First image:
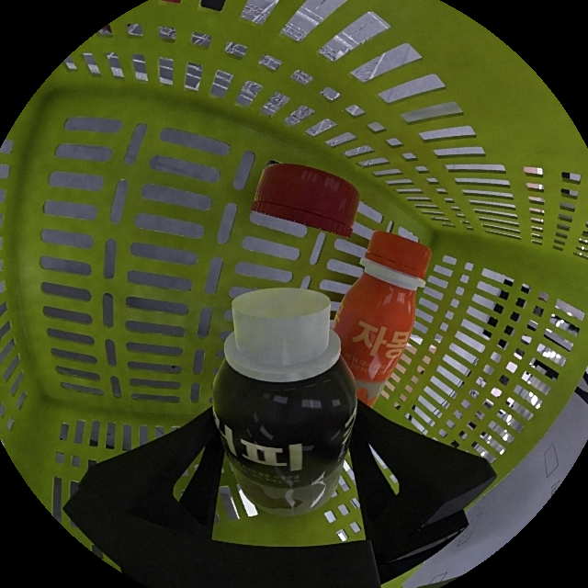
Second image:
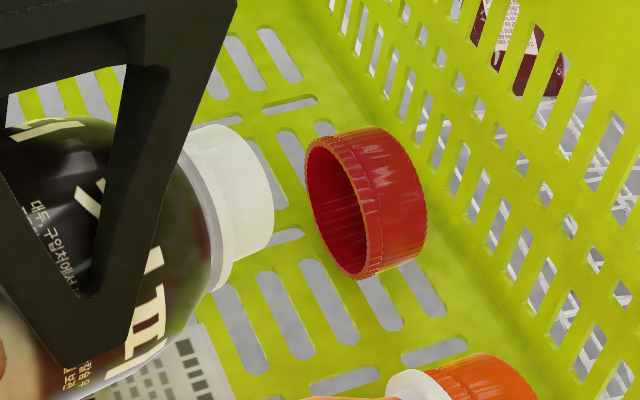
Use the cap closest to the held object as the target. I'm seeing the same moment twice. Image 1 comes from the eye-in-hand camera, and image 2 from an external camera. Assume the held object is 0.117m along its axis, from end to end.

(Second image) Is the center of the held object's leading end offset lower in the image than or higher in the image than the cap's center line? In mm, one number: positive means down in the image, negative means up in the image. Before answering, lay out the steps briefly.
Leading end at [232, 188], cap at [335, 210]
Gap along the axis ≈ 26.9 mm
Pushed straight in, it lands at [327, 160]
Its miss has a component of 50.2 px up in the image
Scale that way ≈ 3.79 px/mm
Offset = 50.2 / 3.79 = 13.2 mm
Answer: -13.2
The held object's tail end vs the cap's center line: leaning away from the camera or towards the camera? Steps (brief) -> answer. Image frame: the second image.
If it were straight, the held object would be seen about 75° from end-on
It's seen about 60° from end-on
Its tail end leans 75 - 60 = 15° towards the camera, so its leading end points away from the camera
Answer: towards
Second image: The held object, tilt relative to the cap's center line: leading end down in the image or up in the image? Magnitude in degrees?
4° up
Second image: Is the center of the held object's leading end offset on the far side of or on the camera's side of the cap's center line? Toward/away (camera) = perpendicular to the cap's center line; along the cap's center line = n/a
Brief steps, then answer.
The second image: leading end at [232, 188], cap at [335, 210]
The first image: leading end at [281, 299], cap at [300, 223]
Let g be the gap along the axis, d the offset away from the second image's camera, and s the offset downward in the second image
s ≈ -13.2 mm
In the second image it looks 23.2 mm out along the axis: 0.94 g + 0.34 d + 0.01 s = 23.2
In the first image it looks 0.5 mm across the axis (right is positive): -0.93 d + 0.36 s = 0.5
Solving: g = 26.9 mm, d = -5.6 mm
Answer: camera's side
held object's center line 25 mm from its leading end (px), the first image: [283, 361]
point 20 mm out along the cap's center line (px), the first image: [287, 272]
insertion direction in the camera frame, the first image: [0.26, -0.92, -0.29]
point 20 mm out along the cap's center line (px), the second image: [266, 232]
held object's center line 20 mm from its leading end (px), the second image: [165, 214]
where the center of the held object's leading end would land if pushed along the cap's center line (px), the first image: [302, 223]
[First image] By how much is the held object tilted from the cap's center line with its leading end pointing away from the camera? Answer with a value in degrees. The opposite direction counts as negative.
1
